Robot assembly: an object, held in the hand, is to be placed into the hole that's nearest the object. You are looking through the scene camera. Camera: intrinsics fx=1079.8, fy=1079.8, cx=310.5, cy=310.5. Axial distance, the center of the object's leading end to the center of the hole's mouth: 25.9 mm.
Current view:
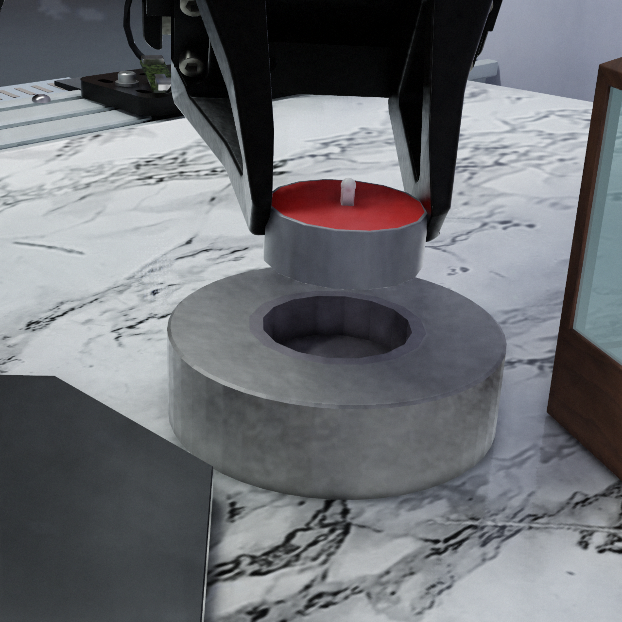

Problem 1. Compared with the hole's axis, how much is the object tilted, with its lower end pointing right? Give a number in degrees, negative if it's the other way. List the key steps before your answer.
Lower end at (342, 258)
20 mm back along its center line: (348, 179)
If it were straight, that would be at (347, 178)
The difference has a component of 1.8 px right
At about 4.29 px/mm, that's 1.8 / 4.29 = 0.4 mm
Its top leans asin(0.4 / 20) = 1° that way, so its lower end points left
So: -1

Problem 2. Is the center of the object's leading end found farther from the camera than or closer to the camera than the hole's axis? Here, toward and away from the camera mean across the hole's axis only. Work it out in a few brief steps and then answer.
Lower end at (342, 258), hole at (336, 325)
Gap along the axis ≈ 25.9 mm
Pushed straight in, it lands at (336, 355)
Its miss has a component of 30.2 px closer to the camera
Scale that way ≈ 1.65 px/mm
Offset = 30.2 / 1.65 = 18.3 mm
So: closer
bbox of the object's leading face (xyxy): [263, 231, 422, 290]
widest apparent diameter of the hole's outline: 148 px
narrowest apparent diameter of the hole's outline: 61 px
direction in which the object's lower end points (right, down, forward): [-0.07, 0.91, 0.41]
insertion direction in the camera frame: [-0.04, 0.91, 0.40]
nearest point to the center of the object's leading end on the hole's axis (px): (342, 233)
